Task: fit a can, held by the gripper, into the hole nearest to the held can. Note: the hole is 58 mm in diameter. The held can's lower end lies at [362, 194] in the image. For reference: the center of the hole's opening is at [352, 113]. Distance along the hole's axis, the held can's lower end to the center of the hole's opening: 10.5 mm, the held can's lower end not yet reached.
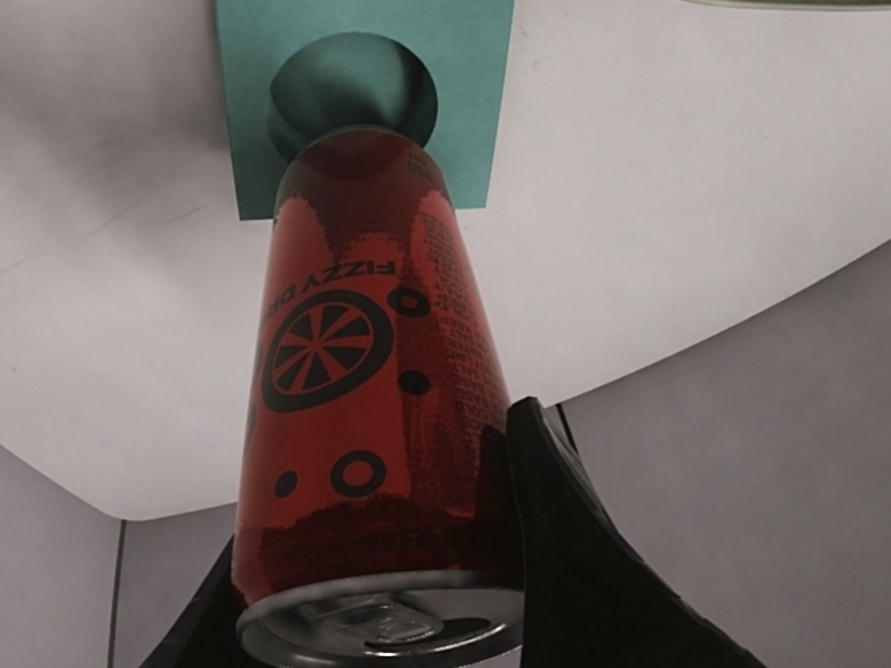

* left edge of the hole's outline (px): [267, 128]

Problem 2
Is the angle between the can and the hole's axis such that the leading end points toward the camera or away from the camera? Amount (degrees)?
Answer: away, 5°

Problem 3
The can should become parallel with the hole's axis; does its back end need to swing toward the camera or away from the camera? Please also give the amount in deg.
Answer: away, 5°
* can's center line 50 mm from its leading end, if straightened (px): [379, 298]
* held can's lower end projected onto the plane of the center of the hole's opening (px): [359, 177]

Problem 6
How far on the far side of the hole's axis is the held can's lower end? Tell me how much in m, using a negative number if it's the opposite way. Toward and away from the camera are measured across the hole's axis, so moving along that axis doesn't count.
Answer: 0.026

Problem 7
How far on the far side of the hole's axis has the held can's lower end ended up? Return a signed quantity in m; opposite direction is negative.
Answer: 0.026

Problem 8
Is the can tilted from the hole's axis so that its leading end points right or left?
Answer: right
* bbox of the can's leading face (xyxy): [285, 123, 438, 256]
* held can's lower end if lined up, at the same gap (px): [355, 128]
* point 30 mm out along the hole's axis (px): [360, 161]
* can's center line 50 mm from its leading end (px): [369, 287]
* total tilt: 6°
